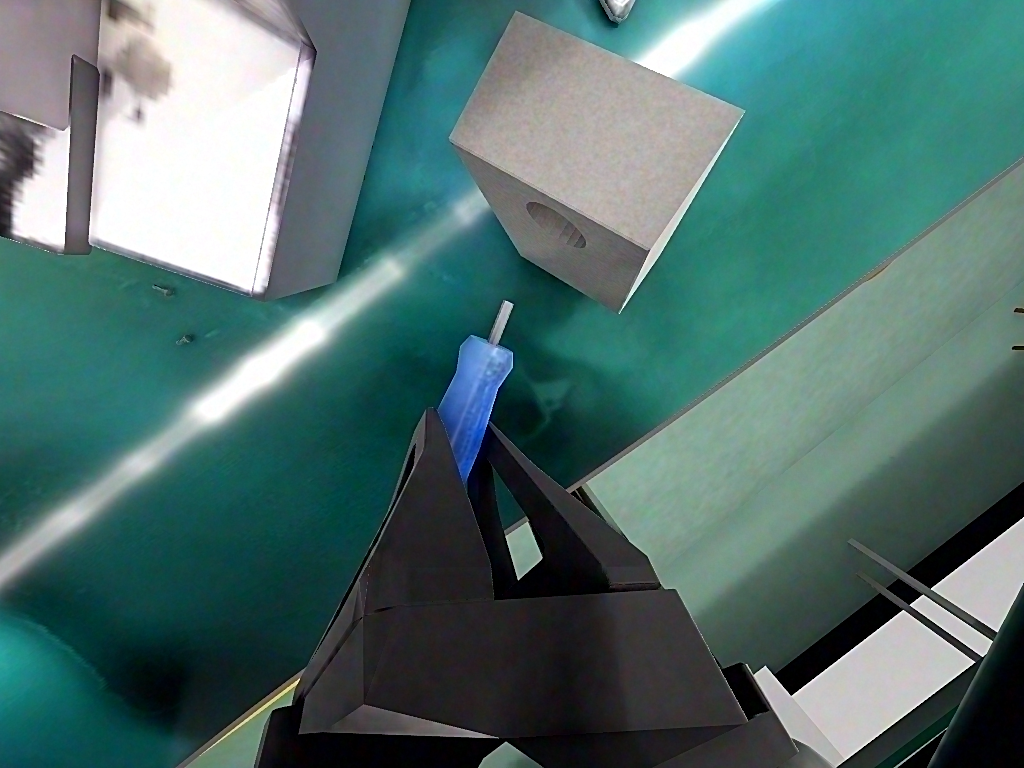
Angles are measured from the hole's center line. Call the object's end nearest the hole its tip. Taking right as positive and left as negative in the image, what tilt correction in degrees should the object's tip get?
10°
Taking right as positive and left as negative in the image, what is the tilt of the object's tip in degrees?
-10°
